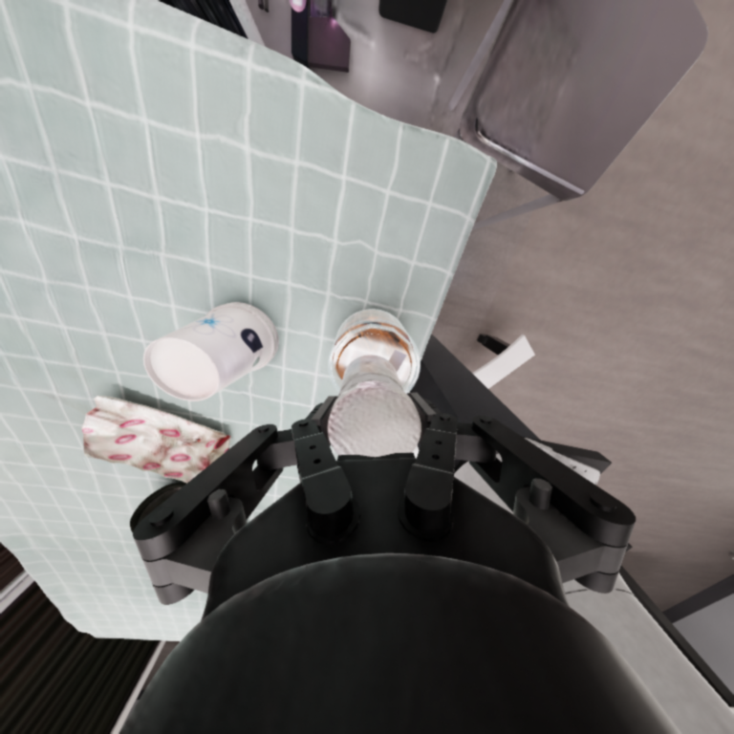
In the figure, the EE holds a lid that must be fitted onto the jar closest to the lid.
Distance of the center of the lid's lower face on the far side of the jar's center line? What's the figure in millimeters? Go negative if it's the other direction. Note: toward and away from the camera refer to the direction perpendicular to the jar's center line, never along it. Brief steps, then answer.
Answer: Leading end at (373, 421), jar at (372, 410)
Gap along the axis ≈ 16.1 mm
Pushed straight on, it lands at (372, 406)
Its miss has a component of 3.6 px to the near side
Scale that way ≈ 1.18 px/mm
Offset = 3.6 / 1.18 = 3.1 mm
Answer: -3.1

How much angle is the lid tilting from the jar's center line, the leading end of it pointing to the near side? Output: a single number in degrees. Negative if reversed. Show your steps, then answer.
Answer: If it were straight, the lid would be seen about 40° from end-on
It's seen about 31° from end-on
Its back end leans 40 - 31 = 9° to the near side, so its leading end points to the far side
Answer: -9
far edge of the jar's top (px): (374, 436)
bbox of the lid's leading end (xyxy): [330, 380, 417, 457]
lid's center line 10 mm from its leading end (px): (374, 430)
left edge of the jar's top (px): (337, 412)
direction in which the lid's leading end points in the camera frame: [0.00, -0.29, 0.96]
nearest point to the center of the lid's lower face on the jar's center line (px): (373, 425)
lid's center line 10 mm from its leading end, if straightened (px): (374, 432)
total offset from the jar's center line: 3.1 mm
